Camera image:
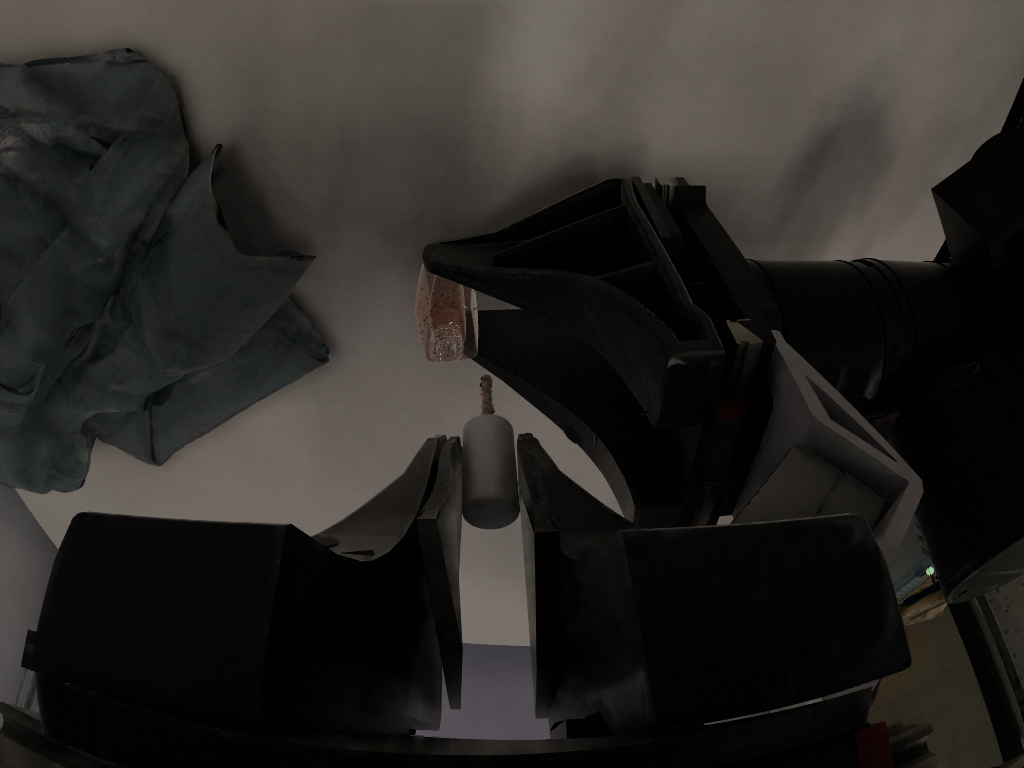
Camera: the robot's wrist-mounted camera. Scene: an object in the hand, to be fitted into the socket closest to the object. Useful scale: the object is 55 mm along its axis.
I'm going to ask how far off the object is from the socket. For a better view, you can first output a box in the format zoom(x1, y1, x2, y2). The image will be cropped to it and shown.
zoom(400, 310, 560, 470)
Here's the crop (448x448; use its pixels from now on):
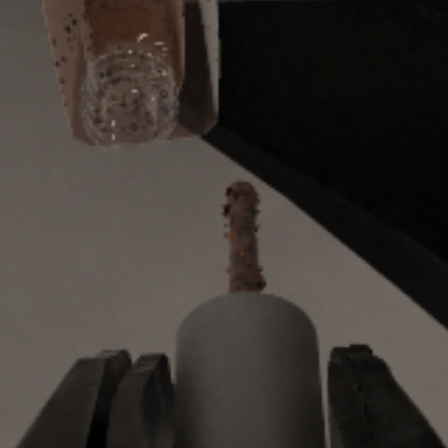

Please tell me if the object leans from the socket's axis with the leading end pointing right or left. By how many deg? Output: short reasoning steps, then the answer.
Leading end at x=240, y=190
30 mm back along its center line: x=247, y=379
If it were straight, that would be at x=242, y=385
The difference has a component of 4.1 px right
At about 9.88 px/mm, that's 4.1 / 9.88 = 0.4 mm
Its rear end leans asin(0.4 / 30) = 1° that way, so its leading end points left
Answer: 1 deg left

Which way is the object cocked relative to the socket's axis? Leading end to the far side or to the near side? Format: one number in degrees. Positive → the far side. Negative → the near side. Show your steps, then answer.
If it were straight, the object would be seen about 41° from end-on
It's seen about 40° from end-on
Its rear end leans 41 - 40 = 1° to the near side, so its leading end points to the far side
Answer: 1

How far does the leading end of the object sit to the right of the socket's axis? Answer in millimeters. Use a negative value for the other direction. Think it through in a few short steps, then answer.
Leading end at x=240, y=190, socket at x=127, y=123
Gap along the axis ≈ 8.0 mm
Pushed straight in, it lands at x=240, y=147
Its miss has a component of 113.2 px right
Scale that way ≈ 8.36 px/mm
Offset = 113.2 / 8.36 = 13.5 mm
Answer: 13.5

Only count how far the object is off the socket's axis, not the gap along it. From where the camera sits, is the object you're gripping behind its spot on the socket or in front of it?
Behind

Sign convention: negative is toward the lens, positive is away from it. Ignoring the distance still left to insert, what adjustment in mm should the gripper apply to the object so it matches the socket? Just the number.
-3.0

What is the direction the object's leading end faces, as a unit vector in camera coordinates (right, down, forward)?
[-0.06, -0.64, 0.76]

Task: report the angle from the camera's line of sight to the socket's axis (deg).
39
